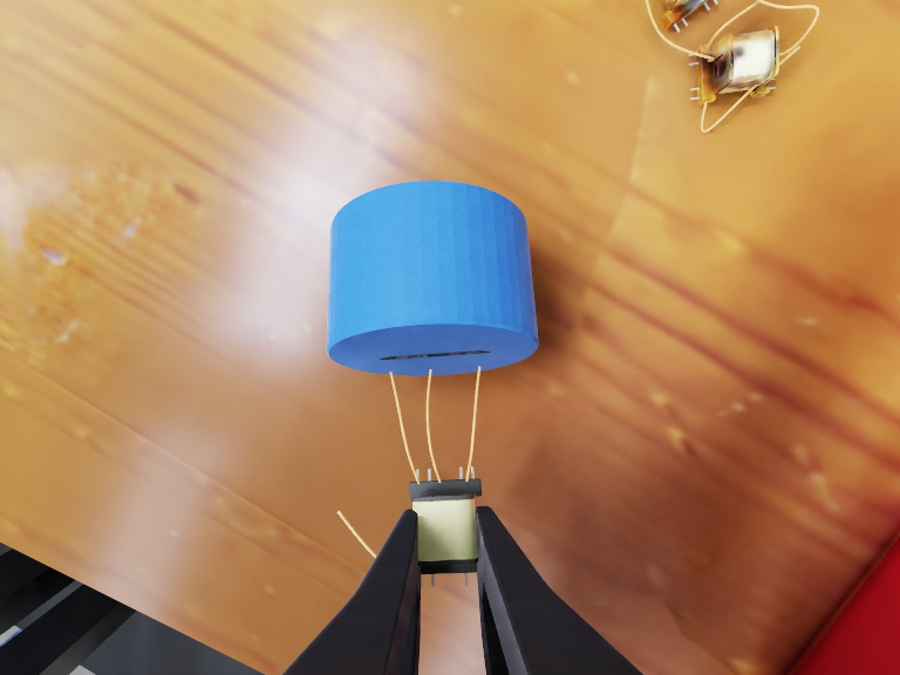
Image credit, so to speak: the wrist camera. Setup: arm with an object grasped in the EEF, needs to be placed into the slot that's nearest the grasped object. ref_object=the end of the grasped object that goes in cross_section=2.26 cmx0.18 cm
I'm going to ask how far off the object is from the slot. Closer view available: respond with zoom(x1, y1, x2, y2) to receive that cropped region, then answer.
zoom(260, 275, 660, 675)
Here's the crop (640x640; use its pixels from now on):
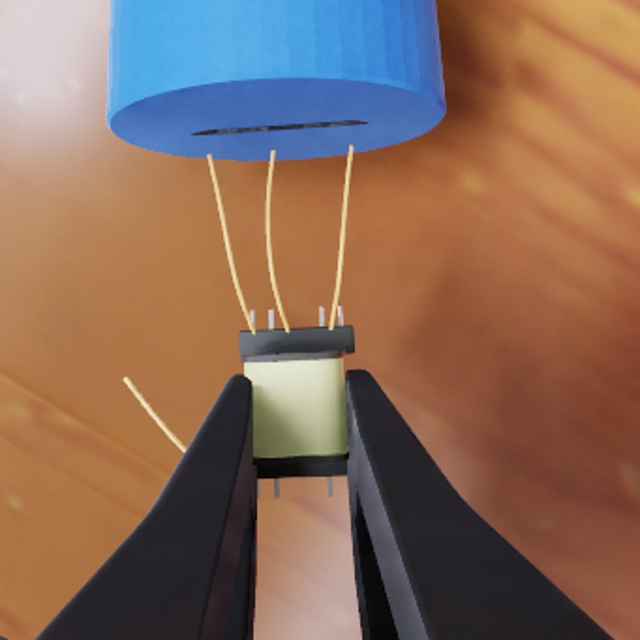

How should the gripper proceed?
It's lined up and straight, so slide it straight in.

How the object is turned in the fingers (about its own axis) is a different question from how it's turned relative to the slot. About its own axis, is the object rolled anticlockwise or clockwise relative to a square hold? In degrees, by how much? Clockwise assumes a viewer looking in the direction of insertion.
anticlockwise, 5.7 degrees
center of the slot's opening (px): (278, 127)
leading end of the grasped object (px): (279, 150)
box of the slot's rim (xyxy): [205, 121, 353, 133]
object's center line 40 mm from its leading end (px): (290, 433)
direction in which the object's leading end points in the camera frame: [-0.05, -0.95, 0.30]
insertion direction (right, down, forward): [-0.04, -0.96, 0.28]
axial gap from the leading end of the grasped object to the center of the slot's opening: 0.36 cm
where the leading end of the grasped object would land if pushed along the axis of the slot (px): (279, 127)
